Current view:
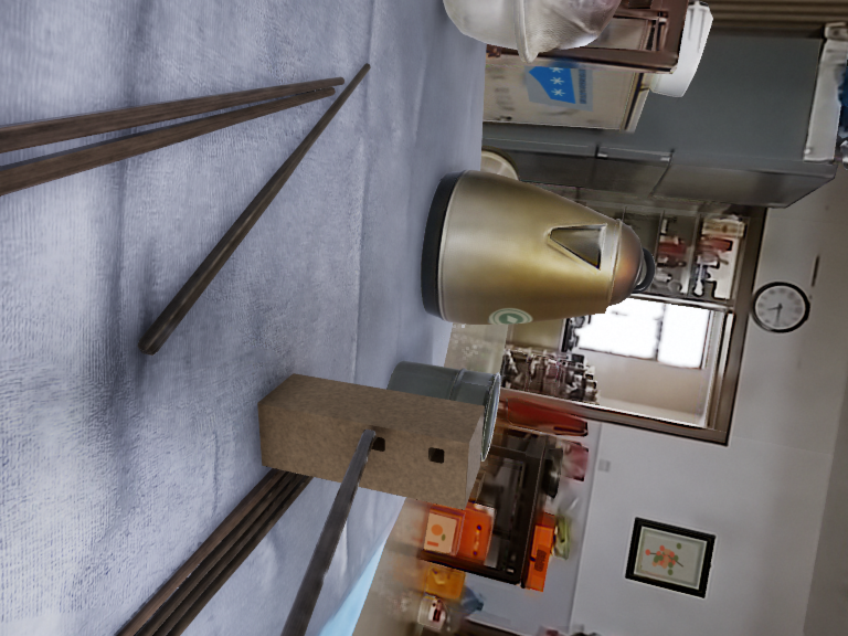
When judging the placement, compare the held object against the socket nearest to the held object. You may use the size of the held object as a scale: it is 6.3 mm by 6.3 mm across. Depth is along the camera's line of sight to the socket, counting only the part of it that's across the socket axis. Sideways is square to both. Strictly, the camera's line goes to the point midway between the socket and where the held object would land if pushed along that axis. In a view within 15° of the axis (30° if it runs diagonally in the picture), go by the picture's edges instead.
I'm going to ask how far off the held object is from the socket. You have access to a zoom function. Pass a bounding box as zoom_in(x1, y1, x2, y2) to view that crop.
zoom_in(300, 390, 420, 510)
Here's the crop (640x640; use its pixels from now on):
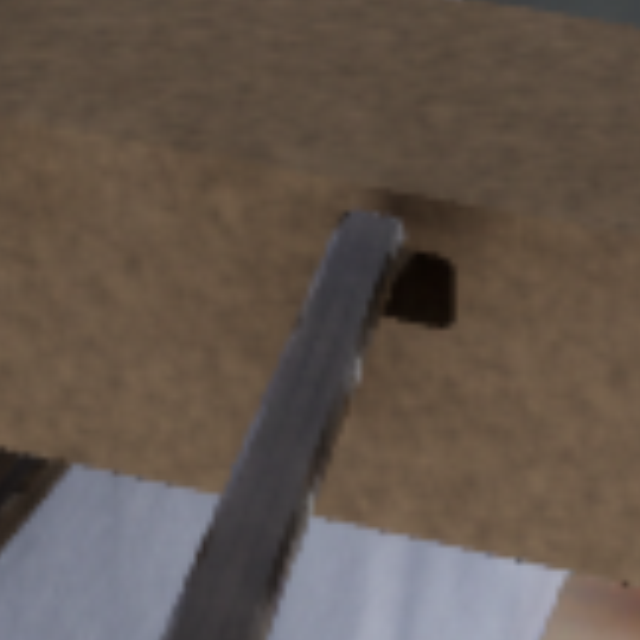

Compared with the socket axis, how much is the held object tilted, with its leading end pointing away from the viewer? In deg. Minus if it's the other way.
+19.5

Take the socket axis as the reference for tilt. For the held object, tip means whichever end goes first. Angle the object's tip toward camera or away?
toward

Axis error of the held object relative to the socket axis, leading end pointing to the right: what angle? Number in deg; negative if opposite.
-5.4

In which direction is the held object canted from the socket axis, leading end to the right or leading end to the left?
Left

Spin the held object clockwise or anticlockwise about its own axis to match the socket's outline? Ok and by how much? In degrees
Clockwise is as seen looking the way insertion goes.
Anticlockwise, 8.0°

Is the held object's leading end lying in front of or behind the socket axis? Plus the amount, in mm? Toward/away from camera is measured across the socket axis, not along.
In front, 5.7 mm

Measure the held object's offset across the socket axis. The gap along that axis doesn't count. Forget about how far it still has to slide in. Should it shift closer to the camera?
No

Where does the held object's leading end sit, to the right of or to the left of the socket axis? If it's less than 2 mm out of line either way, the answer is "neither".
Left

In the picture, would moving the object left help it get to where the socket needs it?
No

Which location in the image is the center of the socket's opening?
[414, 287]

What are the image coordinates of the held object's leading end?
[371, 237]

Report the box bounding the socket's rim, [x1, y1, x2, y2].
[374, 242, 455, 331]

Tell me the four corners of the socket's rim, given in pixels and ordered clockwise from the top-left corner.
[374, 242], [455, 258], [454, 331], [374, 315]

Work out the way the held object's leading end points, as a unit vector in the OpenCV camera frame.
[0.02, -0.10, 0.99]

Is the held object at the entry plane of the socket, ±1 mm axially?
No

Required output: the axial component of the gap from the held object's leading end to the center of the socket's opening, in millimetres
5.2 mm

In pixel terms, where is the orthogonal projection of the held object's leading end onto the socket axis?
[395, 315]

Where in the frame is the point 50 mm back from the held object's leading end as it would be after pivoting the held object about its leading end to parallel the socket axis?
[139, 548]

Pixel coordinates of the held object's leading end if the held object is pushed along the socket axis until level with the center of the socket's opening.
[391, 211]

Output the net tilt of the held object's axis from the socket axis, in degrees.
20.2°
